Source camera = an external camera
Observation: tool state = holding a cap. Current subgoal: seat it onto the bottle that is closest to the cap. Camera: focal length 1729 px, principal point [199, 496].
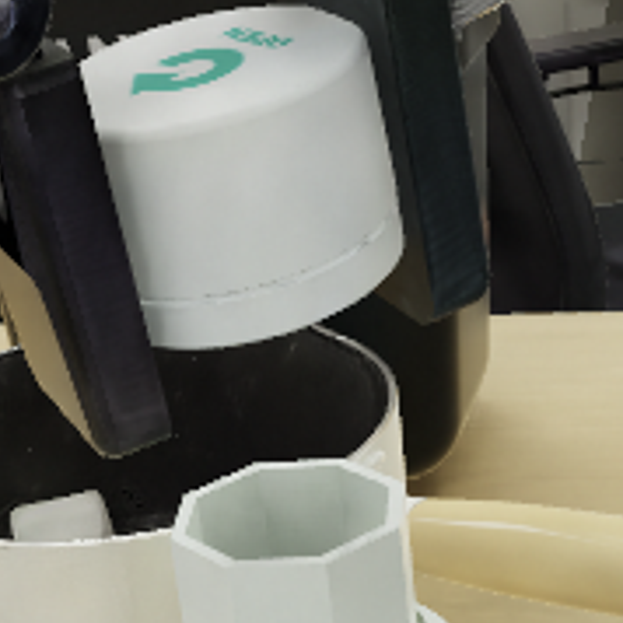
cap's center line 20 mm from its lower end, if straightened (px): [222, 60]
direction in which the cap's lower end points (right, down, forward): [0.22, 0.83, 0.52]
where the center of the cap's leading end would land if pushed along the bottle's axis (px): [278, 511]
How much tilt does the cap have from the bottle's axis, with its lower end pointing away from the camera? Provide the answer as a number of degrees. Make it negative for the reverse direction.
6
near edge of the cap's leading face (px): [258, 342]
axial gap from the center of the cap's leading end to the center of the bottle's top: 25.5 mm
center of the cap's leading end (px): [248, 272]
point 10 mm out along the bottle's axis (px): [276, 419]
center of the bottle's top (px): [287, 509]
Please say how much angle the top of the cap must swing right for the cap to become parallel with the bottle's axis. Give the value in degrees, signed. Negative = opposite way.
5
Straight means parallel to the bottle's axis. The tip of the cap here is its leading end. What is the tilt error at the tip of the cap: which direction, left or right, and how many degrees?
Right, 5°
